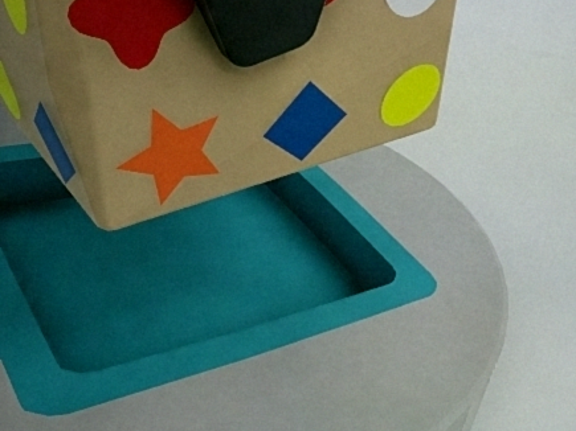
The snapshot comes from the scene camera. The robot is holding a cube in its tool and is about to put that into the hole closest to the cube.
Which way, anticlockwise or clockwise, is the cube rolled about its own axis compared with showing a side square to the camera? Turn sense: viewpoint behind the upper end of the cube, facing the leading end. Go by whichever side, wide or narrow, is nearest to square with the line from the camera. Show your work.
Across its leading end, its midline runs from [23, 139] to [339, 67]
Square to the camera, that would run from [16, 98] to [368, 97]
So it's rolled about 27° anticlockwise
Answer: Anticlockwise
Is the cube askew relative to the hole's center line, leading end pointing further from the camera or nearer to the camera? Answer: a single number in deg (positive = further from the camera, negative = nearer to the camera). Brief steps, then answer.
If it were straight, the cube would be seen about 65° from end-on
It's seen about 63° from end-on
Its upper end leans 65 - 63 = 2° nearer to the camera, so its leading end points further from the camera
Answer: +2
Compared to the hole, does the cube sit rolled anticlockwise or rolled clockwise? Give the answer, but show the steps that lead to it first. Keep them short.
Across its leading end, its midline runs from [23, 139] to [339, 67]
Matched to the hole, that would run from [20, 134] to [343, 70]
So it's rolled about 3° anticlockwise
Answer: Anticlockwise
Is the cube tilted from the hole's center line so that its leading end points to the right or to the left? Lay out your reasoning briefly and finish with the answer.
Leading end at [204, 98]
10 mm back along its center line: [201, 41]
If it were straight, that would be at [209, 41]
The difference has a component of 7.5 px to the left
At about 6.62 px/mm, that's 7.5 / 6.62 = 1.1 mm
Its upper end leans asin(1.1 / 10) = 6° that way, so its leading end points to the right
Answer: Right
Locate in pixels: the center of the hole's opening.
[187, 222]
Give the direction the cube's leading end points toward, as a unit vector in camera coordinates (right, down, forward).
[-0.13, 0.83, 0.55]
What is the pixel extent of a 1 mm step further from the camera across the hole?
3.1
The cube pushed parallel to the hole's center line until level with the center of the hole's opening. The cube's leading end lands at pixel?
[192, 222]
